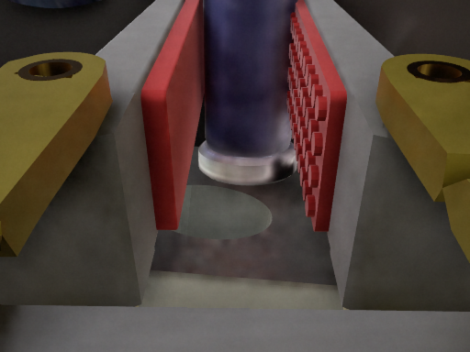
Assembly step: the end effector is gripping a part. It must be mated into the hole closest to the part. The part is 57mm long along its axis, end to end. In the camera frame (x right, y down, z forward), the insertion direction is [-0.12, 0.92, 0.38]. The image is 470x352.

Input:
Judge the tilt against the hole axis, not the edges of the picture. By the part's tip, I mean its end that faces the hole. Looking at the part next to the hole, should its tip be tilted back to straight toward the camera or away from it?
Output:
Its tip should be tilted back toward the camera.

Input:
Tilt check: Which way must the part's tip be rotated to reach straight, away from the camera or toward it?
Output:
The tip must be rotated 3° toward the camera.

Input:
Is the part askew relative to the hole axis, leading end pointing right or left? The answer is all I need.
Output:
Right

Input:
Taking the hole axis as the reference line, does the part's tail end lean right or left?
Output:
Left

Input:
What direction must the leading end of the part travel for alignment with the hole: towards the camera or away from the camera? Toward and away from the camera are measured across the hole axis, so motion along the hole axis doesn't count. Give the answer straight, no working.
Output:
Towards

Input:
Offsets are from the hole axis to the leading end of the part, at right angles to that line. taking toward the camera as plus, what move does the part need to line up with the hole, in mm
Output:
+12.6 mm
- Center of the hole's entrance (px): (209, 209)
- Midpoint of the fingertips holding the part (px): (244, 45)
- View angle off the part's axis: 66 degrees
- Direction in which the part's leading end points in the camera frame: [-0.01, 0.90, 0.43]
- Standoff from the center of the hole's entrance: 5.8 mm
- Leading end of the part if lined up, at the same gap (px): (212, 185)
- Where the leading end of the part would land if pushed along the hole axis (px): (244, 189)
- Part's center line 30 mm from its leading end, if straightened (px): (266, 38)
